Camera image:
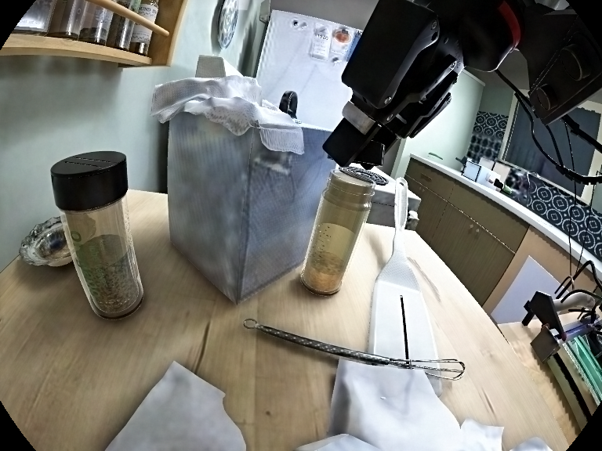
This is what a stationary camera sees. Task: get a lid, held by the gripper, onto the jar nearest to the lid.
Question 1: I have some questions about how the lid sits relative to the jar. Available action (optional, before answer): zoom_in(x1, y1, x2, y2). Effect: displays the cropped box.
zoom_in(300, 110, 400, 210)
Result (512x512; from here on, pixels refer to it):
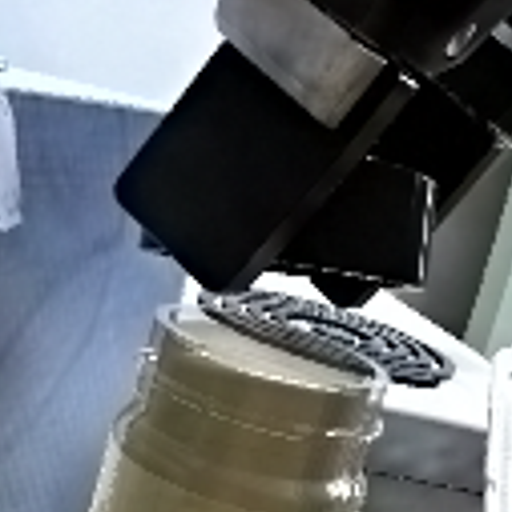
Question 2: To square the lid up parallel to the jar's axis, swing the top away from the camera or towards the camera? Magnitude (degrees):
towards, 10°
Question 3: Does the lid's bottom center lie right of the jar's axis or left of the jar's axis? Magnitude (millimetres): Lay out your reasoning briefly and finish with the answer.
Bottom at (282, 270), jar at (273, 342)
Gap along the axis ≈ 11.6 mm
Pushed straight on, it lands at (261, 345)
Its miss has a component of 11.2 px left
Scale that way ≈ 6.81 px/mm
Offset = 11.2 / 6.81 = 1.6 mm
Final answer: left, 1.6 mm
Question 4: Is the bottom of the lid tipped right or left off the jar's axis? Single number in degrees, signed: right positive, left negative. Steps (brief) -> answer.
Bottom at (282, 270)
10 mm back along its center line: (290, 201)
If it were straight, that would be at (300, 203)
The difference has a component of 9.9 px left
At about 7.06 px/mm, that's 9.9 / 7.06 = 1.4 mm
Its top leans asin(1.4 / 10) = 8° that way, so its bottom points right
Final answer: 8
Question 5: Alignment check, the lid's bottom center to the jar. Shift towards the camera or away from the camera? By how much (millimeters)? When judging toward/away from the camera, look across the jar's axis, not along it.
Unclear from this view: probably between 6.0 mm towards and 8.0 mm away. I'd look again from closer, or from another side.
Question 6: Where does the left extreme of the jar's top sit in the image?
(155, 308)
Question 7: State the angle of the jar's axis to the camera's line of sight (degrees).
78°
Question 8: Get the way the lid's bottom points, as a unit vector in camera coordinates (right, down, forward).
[-0.11, 0.96, 0.25]
